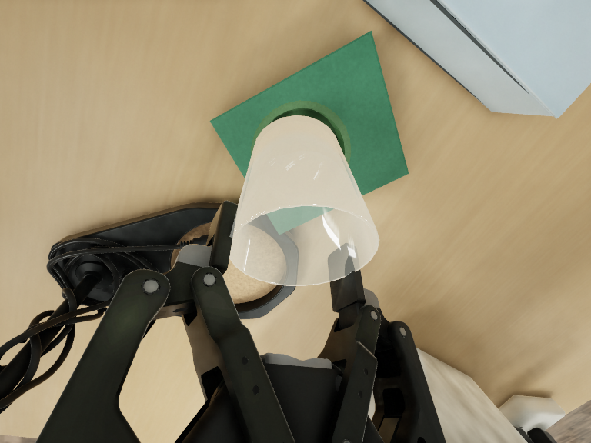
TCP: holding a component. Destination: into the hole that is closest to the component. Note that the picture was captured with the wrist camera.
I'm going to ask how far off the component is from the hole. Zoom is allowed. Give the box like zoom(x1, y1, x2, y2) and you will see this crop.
zoom(170, 50, 430, 310)
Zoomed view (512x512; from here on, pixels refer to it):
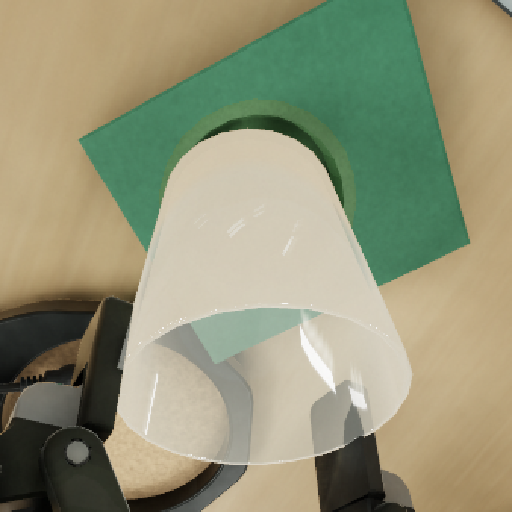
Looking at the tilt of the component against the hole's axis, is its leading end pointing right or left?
Right
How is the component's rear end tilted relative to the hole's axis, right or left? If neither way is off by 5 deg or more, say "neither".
neither
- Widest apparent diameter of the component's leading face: 170 px
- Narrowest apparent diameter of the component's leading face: 143 px
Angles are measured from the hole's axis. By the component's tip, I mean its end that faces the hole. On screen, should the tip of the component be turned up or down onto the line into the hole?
down
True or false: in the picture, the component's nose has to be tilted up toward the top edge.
False
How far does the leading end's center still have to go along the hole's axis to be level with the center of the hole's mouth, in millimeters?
Hard to tell when looking along the axis: roughly 2 to 23 mm. A side view would settle it.
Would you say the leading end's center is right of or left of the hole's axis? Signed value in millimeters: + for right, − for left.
-5.4
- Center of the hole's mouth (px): [259, 209]
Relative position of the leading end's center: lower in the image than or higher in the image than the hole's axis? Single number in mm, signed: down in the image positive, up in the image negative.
-2.7
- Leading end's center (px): [248, 209]
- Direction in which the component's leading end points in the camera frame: [-0.04, -0.77, 0.63]
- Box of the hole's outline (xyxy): [172, 114, 344, 289]
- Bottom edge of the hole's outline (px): [258, 290]
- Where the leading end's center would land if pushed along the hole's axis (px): [245, 202]
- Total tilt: 23.8 deg
